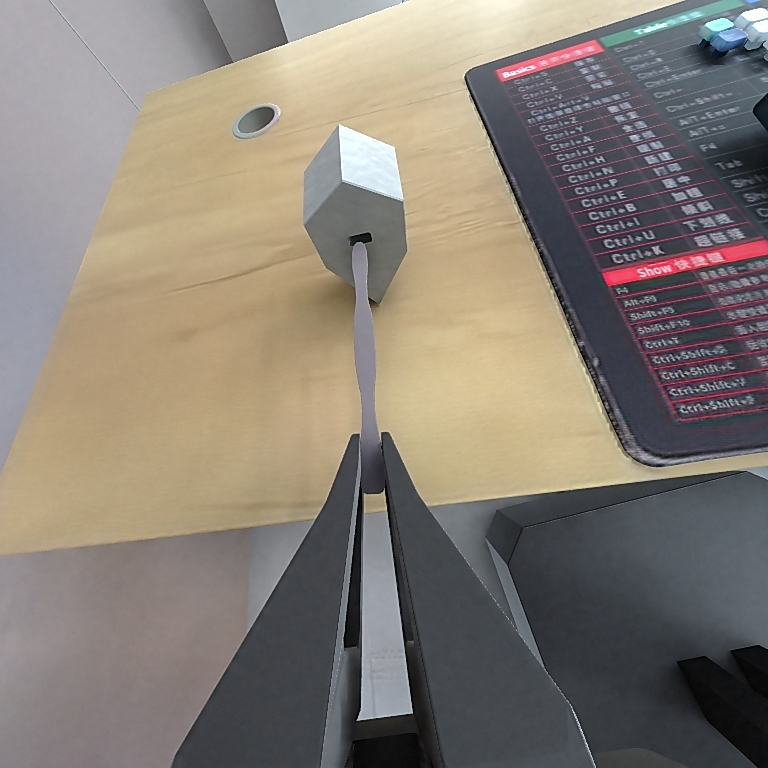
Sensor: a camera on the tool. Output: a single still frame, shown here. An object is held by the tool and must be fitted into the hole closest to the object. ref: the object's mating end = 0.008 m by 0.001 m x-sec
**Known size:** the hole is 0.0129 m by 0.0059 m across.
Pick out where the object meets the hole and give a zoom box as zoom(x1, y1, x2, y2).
zoom(300, 200, 400, 300)
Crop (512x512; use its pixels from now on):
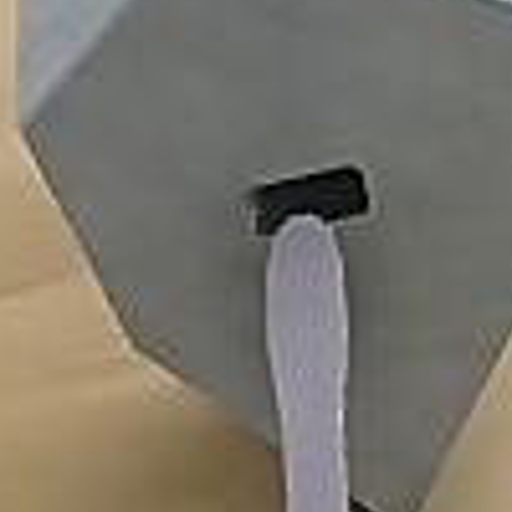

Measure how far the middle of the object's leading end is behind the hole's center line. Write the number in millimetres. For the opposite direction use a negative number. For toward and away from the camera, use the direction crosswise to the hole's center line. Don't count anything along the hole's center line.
-3.8

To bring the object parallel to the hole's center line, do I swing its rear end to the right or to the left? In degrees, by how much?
Right, 1°

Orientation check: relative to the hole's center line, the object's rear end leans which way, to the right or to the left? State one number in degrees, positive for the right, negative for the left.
-1
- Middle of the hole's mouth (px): (306, 201)
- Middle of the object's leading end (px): (300, 216)
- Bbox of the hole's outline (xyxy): [239, 162, 372, 238]
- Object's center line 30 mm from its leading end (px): (314, 467)
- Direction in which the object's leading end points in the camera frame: [-0.08, -0.95, 0.29]
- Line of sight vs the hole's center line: 40°
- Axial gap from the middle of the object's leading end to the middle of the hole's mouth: 6.4 mm
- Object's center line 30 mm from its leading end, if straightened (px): (320, 460)
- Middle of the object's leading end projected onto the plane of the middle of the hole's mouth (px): (296, 169)
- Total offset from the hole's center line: 3.8 mm
